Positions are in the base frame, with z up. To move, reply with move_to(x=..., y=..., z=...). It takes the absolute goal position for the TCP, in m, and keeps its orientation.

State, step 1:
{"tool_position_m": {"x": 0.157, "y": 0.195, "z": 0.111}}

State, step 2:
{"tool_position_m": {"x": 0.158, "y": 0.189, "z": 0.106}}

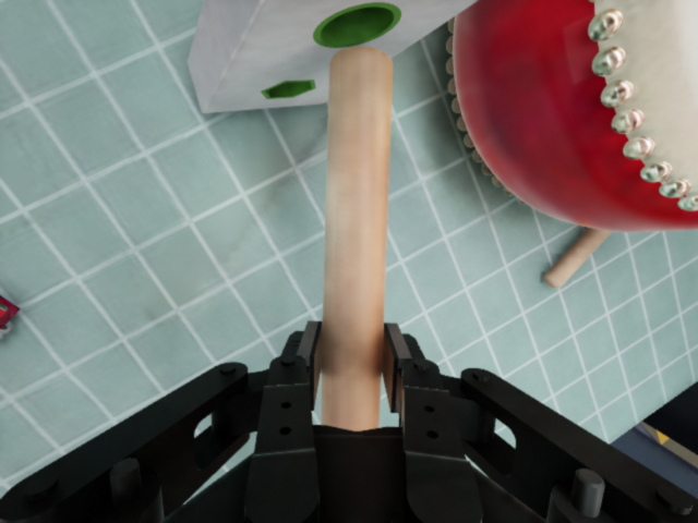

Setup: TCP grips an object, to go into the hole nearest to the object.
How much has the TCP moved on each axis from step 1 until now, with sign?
{"x": 0.001, "y": -0.006, "z": -0.005}
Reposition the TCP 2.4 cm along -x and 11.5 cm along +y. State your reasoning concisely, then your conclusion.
Now at {"x": 0.158, "y": 0.189, "z": 0.106}
Move by {"x": -0.024, "y": 0.115, "z": 0.000}
x: 0.158 - 0.024 = 0.134
y: 0.189 + 0.115 = 0.304
z: 0.106 + 0.000 = 0.106
=> move_to(x=0.134, y=0.304, z=0.106)
